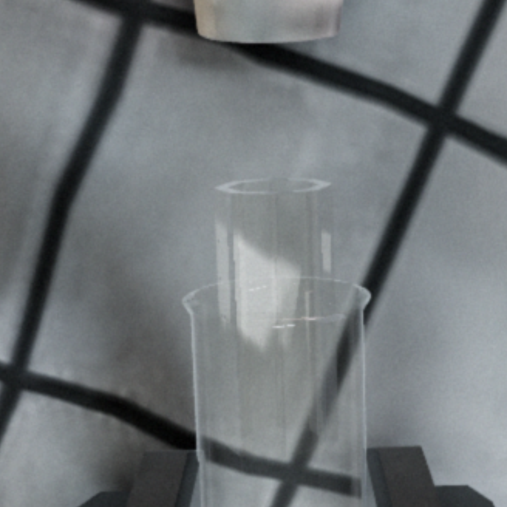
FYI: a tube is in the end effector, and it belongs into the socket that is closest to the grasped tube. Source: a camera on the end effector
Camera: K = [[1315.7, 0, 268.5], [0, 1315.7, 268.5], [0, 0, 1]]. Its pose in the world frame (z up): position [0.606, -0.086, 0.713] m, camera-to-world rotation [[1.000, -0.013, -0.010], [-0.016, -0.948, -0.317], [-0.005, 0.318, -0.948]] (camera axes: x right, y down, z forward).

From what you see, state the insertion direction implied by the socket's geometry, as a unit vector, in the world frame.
[0.00, 1.00, -0.02]
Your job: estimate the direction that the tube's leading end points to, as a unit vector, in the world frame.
[-0.02, 0.99, -0.13]
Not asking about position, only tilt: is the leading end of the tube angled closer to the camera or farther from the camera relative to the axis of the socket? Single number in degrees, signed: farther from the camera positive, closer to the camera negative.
6
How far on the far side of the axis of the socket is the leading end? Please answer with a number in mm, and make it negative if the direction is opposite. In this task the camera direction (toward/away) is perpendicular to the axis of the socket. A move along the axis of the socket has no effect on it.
2.2
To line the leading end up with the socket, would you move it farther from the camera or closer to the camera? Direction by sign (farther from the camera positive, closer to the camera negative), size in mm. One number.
-2.2
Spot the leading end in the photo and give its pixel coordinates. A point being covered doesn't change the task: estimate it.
[273, 185]
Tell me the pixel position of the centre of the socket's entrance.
[268, 33]
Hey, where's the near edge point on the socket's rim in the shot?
[269, 42]
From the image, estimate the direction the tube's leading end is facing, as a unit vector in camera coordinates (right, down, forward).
[-0.03, -0.98, -0.20]
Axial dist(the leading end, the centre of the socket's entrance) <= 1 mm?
No
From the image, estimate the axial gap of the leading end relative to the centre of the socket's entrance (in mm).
16.8 mm
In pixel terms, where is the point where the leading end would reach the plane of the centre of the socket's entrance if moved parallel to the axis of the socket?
[270, 31]
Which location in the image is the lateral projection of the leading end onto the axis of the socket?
[271, 190]
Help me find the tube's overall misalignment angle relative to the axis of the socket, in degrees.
6°
